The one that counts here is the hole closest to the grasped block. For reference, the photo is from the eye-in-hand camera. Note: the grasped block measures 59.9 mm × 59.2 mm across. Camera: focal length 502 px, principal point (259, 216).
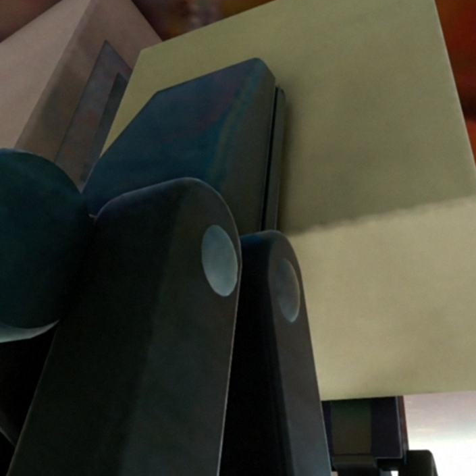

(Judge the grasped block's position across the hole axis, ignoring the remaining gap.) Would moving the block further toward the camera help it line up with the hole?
No

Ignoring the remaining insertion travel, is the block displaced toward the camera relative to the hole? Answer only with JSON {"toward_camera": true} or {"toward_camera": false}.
{"toward_camera": true}

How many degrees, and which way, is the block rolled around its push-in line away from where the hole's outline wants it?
2.8° counterclockwise.

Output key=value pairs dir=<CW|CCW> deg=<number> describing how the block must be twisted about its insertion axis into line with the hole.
dir=CW deg=2.8

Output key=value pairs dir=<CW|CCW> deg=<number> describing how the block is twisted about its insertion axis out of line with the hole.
dir=CCW deg=2.8

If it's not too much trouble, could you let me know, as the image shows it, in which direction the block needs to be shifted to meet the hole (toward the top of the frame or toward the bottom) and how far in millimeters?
Toward the top of the frame, 3 mm

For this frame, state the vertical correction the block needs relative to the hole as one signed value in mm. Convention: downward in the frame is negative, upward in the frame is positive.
+3 mm

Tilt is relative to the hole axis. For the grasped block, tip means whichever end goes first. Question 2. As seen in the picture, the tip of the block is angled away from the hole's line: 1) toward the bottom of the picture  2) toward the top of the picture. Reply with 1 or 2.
2

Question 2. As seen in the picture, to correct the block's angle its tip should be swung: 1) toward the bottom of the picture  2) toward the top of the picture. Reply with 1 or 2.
1
